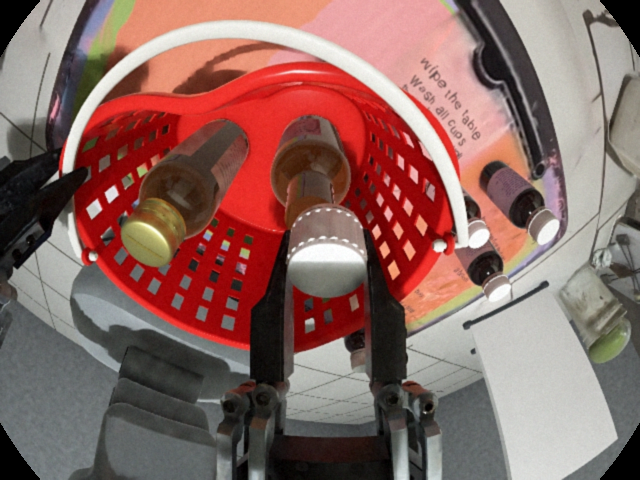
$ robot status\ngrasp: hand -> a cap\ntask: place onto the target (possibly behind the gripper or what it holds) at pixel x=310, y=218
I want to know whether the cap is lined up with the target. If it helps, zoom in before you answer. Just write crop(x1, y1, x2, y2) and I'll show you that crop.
crop(250, 180, 380, 310)
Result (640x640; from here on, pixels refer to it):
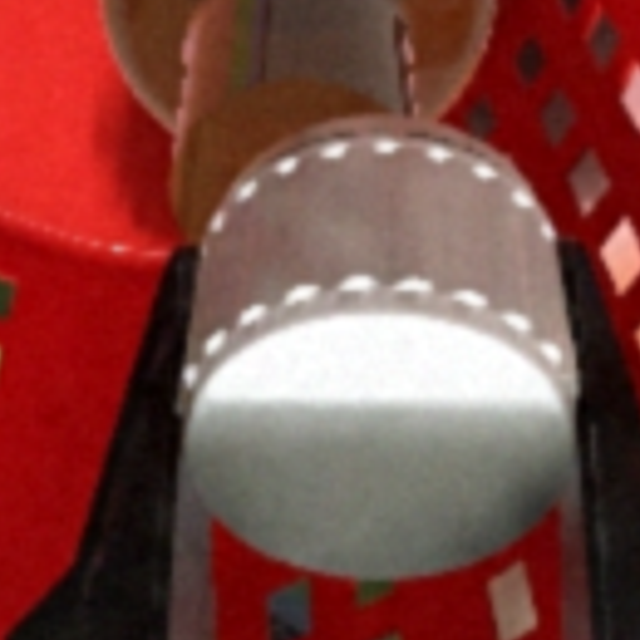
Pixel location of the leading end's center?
(380, 256)
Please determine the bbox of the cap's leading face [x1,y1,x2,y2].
[211, 111, 548, 378]
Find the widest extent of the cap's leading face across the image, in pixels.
338
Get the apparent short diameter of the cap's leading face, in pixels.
266
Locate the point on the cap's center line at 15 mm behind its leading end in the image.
(379, 369)
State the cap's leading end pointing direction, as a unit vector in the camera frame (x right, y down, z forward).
[0.03, -0.64, 0.77]
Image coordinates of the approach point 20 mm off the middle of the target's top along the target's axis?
(300, 335)
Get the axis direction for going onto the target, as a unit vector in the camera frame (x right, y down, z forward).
[-0.03, -0.64, 0.76]
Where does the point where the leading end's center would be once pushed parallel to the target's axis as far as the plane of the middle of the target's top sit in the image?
(377, 219)
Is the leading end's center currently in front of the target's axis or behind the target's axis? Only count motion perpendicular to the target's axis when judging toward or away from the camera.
behind
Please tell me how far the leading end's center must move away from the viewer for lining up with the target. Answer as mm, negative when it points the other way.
-3.7
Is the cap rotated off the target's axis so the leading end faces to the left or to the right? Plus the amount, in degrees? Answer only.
3° right
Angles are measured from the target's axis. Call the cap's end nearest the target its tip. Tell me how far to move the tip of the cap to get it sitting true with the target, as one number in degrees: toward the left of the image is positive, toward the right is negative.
3°
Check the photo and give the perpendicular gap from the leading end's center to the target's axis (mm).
8.1
